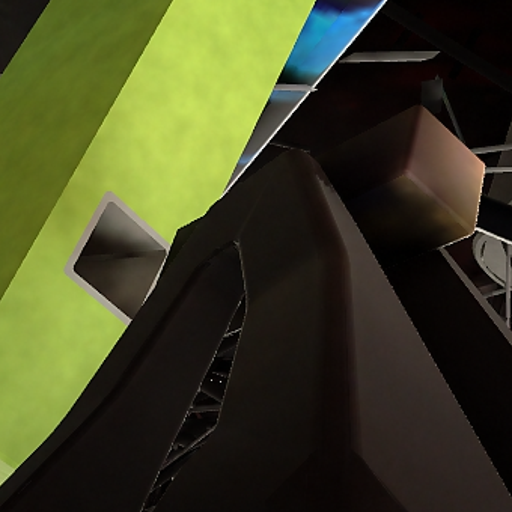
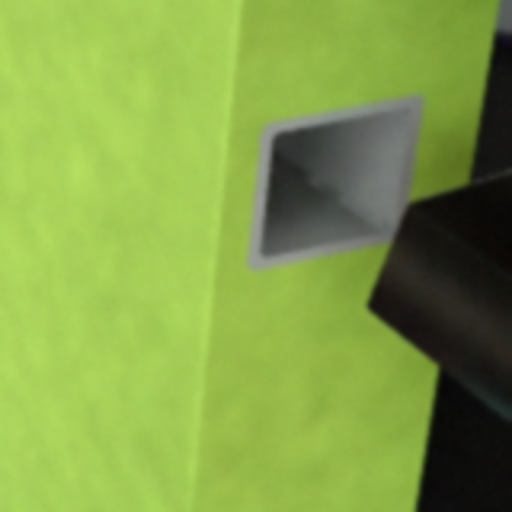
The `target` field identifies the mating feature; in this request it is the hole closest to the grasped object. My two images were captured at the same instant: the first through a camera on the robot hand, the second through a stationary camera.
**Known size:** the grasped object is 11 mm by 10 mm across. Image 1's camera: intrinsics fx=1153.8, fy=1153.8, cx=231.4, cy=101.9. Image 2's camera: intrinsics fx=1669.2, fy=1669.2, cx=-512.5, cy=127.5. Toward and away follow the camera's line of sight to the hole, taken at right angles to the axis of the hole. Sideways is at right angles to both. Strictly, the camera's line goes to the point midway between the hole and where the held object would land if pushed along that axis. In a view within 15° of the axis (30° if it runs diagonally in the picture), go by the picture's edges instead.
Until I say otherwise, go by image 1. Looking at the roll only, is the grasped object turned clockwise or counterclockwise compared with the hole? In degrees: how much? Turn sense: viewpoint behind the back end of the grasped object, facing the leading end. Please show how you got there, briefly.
Across its leading end, its midline runs from [163, 258] to [227, 308]
Matched to the hole, that would run from [163, 259] to [228, 307]
So it's rolled about 2° clockwise
Answer: clockwise, 2°
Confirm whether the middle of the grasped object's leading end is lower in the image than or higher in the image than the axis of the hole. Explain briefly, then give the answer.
Leading end at [196, 283], hole at [121, 260]
Gap along the axis ≈ 13.9 mm
Pushed straight in, it lands at [125, 286]
Its miss has a component of 26.7 px down in the image
Scale that way ≈ 7.62 px/mm
Offset = 26.7 / 7.62 = 3.5 mm
Answer: lower
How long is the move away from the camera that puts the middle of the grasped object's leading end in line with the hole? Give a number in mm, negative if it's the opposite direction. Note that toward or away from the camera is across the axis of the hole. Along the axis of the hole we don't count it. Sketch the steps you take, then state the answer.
Image 1: leading end at [196, 283], hole at [121, 260]
Image 2: leading end at [439, 237], hole at [334, 183]
Let g be the gap along the axis, d the offset away from image 1's camera, and s the offset downward in image 1
s ≈ 3.5 mm
In image 1 it looks 9.0 mm out along the axis: 0.62 g + 0.78 d - 0.01 s = 9.0
In image 2 it looks 7.7 mm out along the axis: 0.72 g - 0.2 d - 0.66 s = 7.7
Solving: g = 14.0 mm, d = 0.4 mm
Answer: -0.4
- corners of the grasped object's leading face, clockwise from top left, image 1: [176, 227], [238, 277], [216, 341], [151, 290]
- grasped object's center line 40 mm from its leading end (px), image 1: [445, 167]
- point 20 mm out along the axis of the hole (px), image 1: [225, 252]
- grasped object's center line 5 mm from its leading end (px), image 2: [497, 279]
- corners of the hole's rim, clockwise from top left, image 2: [273, 133], [411, 106], [392, 231], [259, 258]
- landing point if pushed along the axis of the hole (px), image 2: [311, 160]
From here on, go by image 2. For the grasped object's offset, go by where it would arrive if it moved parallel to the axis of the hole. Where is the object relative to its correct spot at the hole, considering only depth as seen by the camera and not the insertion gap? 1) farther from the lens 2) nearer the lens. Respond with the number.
2
